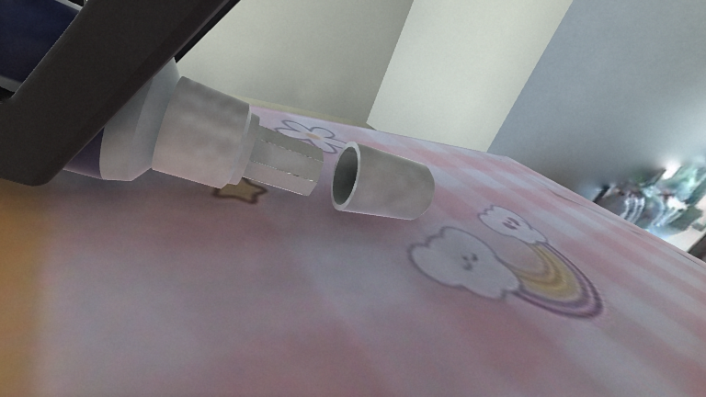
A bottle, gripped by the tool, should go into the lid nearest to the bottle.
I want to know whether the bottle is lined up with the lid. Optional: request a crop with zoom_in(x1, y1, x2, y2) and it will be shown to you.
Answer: zoom_in(80, 20, 400, 340)
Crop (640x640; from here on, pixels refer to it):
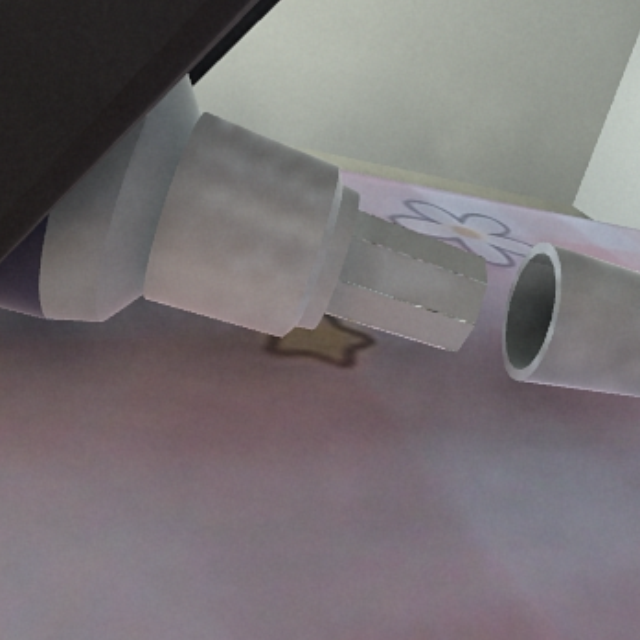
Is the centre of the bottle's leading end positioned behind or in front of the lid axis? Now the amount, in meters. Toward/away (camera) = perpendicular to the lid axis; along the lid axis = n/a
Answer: 0.0070 m behind
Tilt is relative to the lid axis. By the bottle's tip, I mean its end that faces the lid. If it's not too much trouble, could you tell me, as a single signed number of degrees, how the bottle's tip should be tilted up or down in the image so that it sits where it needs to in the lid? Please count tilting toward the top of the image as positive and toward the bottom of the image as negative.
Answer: +6°
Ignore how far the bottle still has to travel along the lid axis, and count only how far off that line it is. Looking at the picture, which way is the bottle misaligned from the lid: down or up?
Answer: Down
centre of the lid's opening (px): (528, 311)
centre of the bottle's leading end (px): (465, 304)
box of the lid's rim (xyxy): [505, 252, 555, 369]
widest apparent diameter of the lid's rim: 120 px
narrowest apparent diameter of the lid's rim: 44 px
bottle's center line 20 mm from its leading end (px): (316, 253)
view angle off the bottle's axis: 72 degrees
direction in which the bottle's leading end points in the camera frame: [0.85, 0.28, 0.44]
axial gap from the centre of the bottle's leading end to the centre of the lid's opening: 0.0065 m
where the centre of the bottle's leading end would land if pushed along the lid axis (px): (509, 314)
